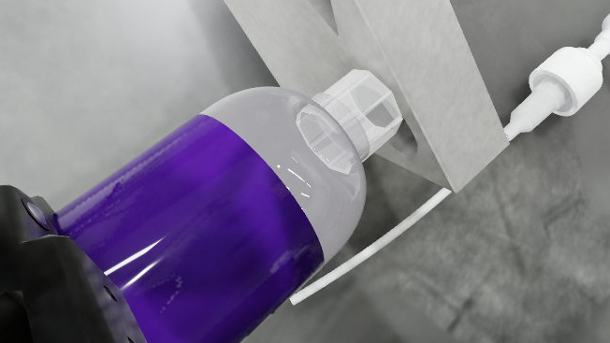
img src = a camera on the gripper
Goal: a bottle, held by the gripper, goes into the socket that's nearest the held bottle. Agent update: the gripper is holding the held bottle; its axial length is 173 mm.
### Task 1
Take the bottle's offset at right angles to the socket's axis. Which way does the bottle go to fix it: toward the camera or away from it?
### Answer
Away from the camera, 10.9 mm.
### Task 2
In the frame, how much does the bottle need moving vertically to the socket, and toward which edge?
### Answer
6.7 mm, toward the bottom edge
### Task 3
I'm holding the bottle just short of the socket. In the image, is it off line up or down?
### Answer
up
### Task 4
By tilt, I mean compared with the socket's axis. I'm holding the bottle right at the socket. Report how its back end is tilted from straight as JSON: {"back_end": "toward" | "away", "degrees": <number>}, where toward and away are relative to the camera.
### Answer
{"back_end": "toward", "degrees": 11}
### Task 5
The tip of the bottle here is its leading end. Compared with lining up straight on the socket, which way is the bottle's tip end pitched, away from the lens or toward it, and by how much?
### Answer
Away from the lens, 11°
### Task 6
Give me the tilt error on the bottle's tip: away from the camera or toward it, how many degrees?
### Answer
Away from the camera, 11°
